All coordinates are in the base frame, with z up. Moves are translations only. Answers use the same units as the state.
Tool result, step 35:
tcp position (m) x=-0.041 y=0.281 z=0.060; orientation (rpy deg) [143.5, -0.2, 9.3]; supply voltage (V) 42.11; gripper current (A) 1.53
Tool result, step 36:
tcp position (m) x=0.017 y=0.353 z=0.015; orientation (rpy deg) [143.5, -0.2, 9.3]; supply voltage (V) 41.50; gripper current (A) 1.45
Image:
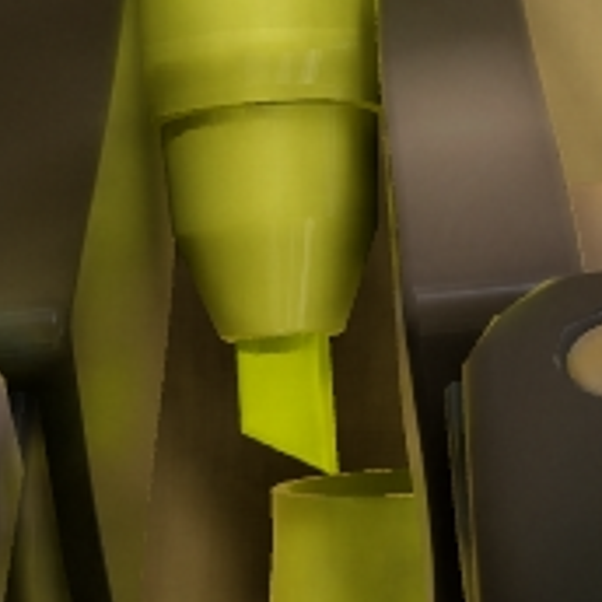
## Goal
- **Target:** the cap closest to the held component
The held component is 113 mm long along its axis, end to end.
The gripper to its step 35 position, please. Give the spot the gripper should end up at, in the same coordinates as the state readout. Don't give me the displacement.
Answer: x=-0.041 y=0.281 z=0.060
